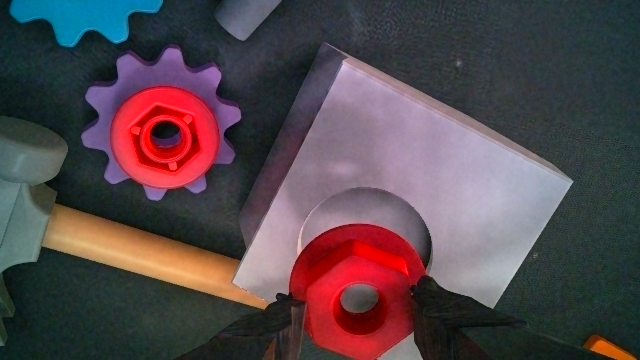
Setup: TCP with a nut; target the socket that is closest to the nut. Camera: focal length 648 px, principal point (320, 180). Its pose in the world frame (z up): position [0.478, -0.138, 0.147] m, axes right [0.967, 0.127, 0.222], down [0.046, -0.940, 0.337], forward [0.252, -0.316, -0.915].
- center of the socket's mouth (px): (364, 253)
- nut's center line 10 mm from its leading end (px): (359, 304)
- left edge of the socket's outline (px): (297, 242)
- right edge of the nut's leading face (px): (426, 296)
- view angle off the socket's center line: 19 degrees
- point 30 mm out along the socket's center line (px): (358, 292)
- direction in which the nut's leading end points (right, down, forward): [0.02, -0.22, 0.98]
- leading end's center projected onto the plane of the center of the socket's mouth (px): (363, 254)

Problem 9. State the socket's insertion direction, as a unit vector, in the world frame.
[0.34, -0.09, -0.93]

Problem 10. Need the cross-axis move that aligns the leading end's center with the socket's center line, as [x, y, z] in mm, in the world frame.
[0.3, 0.5, 0.1]

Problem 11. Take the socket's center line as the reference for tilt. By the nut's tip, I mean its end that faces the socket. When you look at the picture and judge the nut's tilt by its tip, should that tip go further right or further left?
The tip should go further right.

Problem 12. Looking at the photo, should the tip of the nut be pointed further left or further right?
It should be pointed further right.

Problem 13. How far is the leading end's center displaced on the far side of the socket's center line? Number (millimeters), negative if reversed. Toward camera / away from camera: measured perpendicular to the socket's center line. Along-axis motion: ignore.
+0.5

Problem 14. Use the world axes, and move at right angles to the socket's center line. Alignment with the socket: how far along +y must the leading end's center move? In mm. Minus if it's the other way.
+0.5
